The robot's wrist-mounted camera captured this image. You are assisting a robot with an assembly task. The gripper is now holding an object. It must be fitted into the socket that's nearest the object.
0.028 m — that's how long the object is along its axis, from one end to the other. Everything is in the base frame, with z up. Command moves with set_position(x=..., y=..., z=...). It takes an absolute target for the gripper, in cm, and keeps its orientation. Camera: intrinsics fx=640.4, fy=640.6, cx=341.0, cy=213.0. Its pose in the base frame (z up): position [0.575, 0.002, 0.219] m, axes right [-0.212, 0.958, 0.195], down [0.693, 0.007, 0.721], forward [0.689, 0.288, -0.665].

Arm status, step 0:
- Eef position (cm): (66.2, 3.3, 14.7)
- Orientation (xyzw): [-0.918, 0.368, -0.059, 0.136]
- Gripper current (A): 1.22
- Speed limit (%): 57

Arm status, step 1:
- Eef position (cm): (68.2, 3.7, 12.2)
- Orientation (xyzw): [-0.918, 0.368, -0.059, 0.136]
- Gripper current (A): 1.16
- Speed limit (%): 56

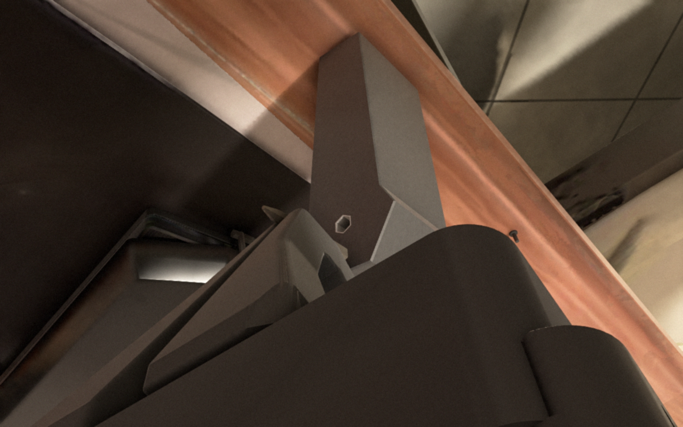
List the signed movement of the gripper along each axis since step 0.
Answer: (2.0, 0.4, -2.5)

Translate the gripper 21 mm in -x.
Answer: set_position(x=66.1, y=3.7, z=12.2)
